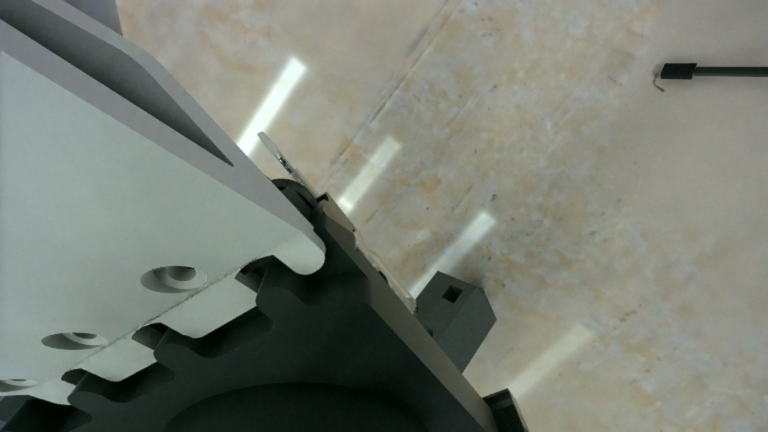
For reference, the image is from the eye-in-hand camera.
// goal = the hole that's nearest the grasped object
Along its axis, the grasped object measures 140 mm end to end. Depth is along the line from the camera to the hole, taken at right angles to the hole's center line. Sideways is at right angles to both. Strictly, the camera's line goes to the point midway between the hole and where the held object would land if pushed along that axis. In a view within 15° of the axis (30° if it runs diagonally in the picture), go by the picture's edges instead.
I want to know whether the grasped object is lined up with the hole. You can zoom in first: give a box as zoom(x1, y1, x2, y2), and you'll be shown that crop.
zoom(370, 290, 470, 390)
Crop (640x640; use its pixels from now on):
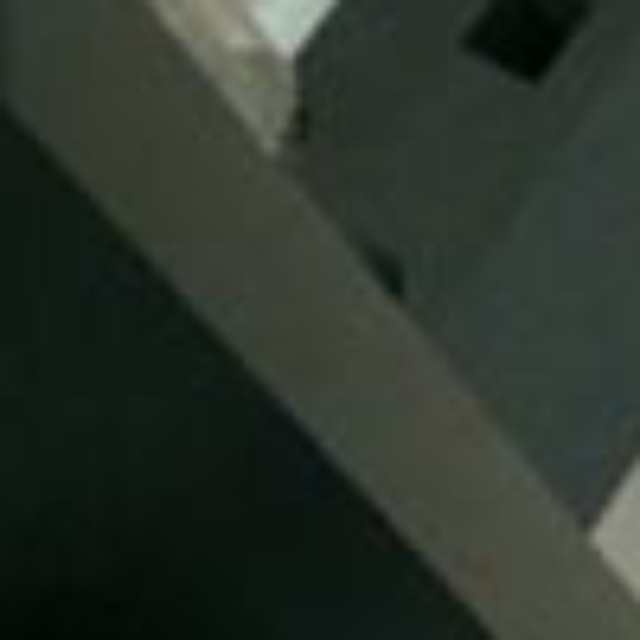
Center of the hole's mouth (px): (330, 293)
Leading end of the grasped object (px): (260, 136)
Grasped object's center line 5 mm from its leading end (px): (237, 110)
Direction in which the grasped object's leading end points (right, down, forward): [0.50, 0.70, 0.51]
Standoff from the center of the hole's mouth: 14.5 mm
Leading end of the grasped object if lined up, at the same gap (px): (265, 217)
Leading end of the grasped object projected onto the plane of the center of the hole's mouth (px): (322, 212)

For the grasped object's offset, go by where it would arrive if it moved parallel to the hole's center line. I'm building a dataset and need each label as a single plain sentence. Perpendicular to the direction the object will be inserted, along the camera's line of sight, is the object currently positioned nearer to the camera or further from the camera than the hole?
It is positioned further from the camera.

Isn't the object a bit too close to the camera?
No
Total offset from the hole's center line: 9.5 mm
